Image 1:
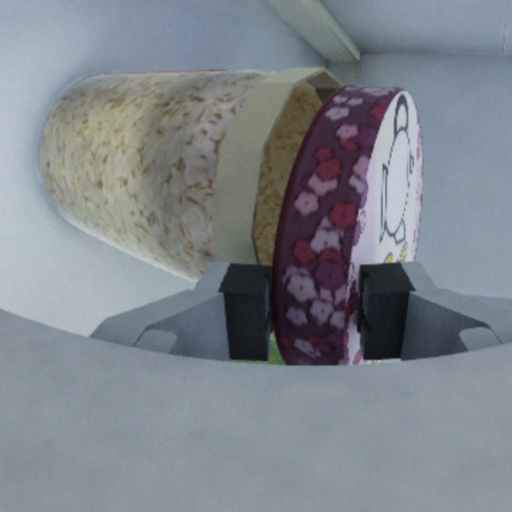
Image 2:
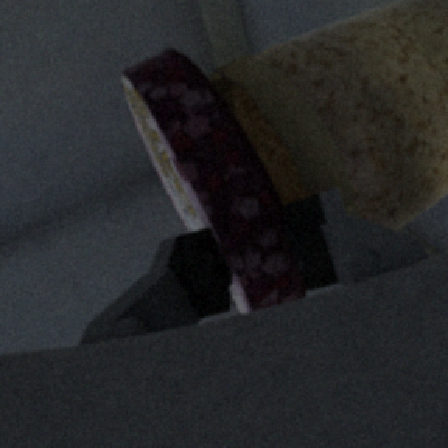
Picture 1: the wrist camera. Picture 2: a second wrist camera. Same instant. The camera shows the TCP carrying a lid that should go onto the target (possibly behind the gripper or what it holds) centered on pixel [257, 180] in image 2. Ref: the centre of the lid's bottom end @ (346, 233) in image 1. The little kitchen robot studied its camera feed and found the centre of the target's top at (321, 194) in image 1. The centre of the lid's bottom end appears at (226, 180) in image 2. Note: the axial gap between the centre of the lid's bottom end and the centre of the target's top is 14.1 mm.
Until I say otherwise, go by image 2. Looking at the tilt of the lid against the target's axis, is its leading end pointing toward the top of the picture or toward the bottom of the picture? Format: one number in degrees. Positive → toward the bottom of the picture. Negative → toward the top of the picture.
-1
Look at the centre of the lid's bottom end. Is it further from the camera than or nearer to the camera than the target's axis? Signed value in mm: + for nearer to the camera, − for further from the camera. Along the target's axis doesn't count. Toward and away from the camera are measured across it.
13
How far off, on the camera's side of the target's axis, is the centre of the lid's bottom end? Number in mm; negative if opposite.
13
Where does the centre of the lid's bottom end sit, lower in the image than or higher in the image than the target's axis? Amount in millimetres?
5 mm higher
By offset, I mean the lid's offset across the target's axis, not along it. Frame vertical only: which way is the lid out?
Toward the top
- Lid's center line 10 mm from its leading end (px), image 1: (373, 237)
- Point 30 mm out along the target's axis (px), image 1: (399, 203)
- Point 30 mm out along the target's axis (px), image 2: (191, 214)
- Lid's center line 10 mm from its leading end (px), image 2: (202, 193)
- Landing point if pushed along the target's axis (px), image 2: (259, 163)
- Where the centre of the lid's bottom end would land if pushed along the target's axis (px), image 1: (309, 227)
